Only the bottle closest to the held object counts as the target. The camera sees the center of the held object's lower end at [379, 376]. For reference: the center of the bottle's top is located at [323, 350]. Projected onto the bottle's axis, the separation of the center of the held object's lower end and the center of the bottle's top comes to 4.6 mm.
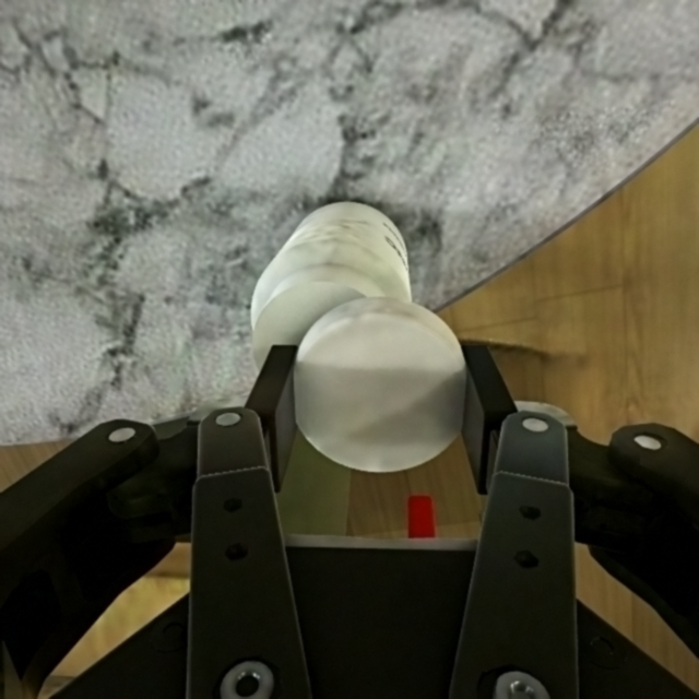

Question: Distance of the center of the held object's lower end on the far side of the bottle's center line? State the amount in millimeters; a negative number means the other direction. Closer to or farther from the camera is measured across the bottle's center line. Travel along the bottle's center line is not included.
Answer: 3.0
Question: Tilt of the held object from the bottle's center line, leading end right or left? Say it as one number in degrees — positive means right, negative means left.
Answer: 0
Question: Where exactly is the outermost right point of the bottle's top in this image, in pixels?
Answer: [395, 361]
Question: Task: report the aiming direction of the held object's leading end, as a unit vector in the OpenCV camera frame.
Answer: [0.06, -0.42, 0.91]
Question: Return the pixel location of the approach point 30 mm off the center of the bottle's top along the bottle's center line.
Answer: [308, 405]
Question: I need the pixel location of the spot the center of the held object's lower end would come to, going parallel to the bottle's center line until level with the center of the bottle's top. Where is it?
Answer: [379, 369]
